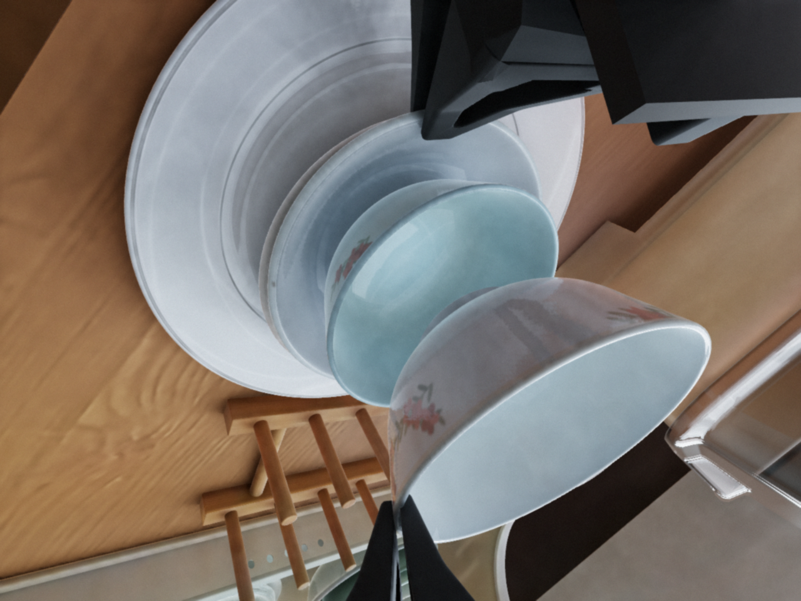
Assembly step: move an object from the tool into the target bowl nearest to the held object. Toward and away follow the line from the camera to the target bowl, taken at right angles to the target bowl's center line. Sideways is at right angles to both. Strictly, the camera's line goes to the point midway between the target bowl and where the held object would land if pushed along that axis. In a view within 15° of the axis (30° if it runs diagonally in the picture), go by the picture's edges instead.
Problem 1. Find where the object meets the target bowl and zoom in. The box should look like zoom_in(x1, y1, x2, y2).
zoom_in(230, 90, 690, 550)
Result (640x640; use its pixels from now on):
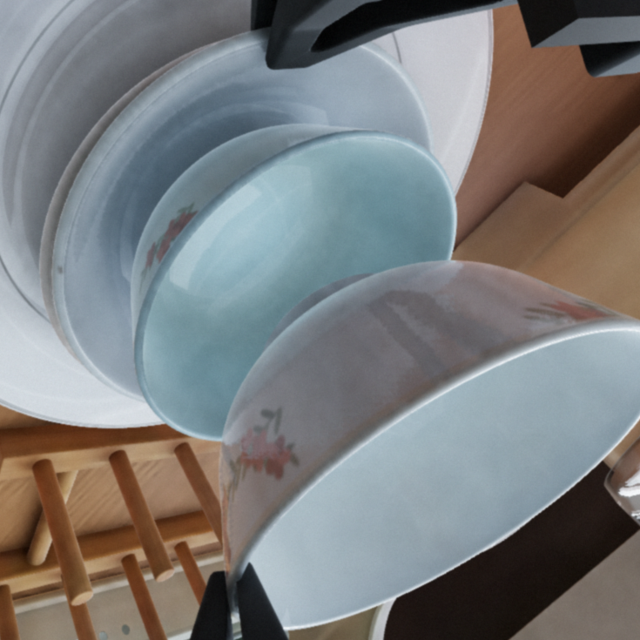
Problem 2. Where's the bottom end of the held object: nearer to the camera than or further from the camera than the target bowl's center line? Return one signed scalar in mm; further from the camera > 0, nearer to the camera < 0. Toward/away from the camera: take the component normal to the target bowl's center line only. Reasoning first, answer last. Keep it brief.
Leading end at x=336, y=338, target bowl at x=310, y=307
Gap along the axis ≈ 11.7 mm
Pushed straight in, it lands at x=315, y=314
Its miss has a component of 8.5 px further from the camera
Scale that way ≈ 1.85 px/mm
Offset = 8.5 / 1.85 = 4.6 mm
So: 4.6
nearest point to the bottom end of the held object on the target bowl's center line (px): x=331, y=331
